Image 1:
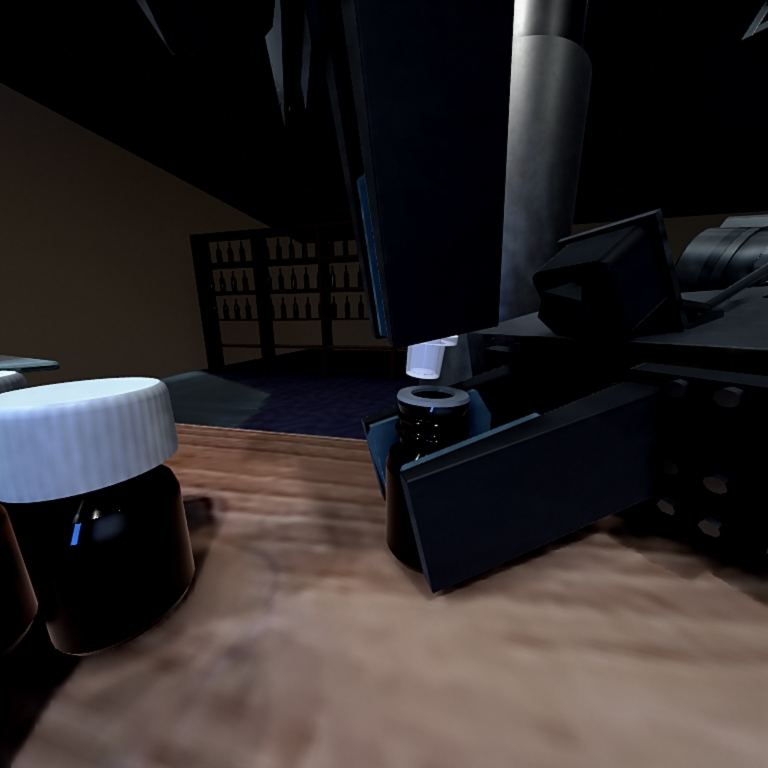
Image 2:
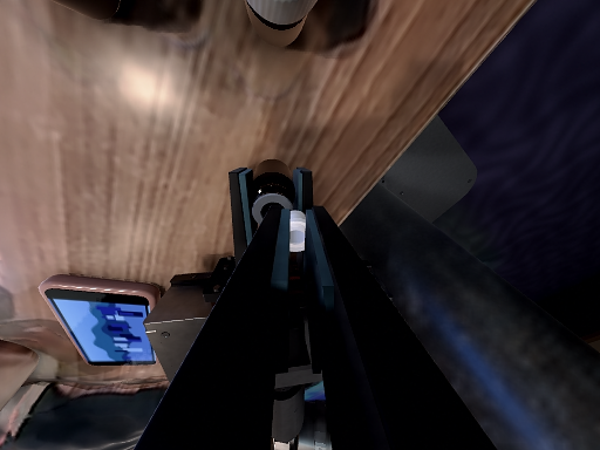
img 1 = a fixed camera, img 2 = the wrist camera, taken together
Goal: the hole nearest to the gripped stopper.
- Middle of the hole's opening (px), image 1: (432, 393)
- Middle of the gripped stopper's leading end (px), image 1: (422, 374)
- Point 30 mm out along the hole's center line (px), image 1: (437, 273)
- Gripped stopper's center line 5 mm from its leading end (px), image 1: (424, 358)
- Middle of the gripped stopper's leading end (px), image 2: (295, 219)
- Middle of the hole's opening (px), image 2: (273, 213)
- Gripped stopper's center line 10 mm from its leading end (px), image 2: (295, 233)
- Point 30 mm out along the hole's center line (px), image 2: (273, 261)
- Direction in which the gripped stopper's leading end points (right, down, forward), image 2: [-0.04, -0.64, 0.77]
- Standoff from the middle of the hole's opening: 0.31 cm
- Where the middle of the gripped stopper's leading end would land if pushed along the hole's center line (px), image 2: (294, 215)
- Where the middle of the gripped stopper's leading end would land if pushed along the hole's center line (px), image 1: (422, 384)

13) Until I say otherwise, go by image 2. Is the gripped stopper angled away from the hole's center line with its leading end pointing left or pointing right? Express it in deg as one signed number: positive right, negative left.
5

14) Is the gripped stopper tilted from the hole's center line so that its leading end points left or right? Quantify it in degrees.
Right, 5 deg

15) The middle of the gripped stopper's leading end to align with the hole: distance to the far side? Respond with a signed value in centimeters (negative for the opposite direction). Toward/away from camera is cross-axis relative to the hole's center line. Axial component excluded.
-0.23

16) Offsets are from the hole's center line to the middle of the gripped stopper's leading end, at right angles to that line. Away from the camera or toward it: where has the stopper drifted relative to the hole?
Away from it

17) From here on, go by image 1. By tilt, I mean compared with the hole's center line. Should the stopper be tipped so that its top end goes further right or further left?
left

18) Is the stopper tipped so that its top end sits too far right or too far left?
right

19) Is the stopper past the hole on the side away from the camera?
Yes

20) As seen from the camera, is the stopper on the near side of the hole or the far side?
far

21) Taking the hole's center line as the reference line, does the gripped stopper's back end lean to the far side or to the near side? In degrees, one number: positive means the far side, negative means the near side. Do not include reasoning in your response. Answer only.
-3
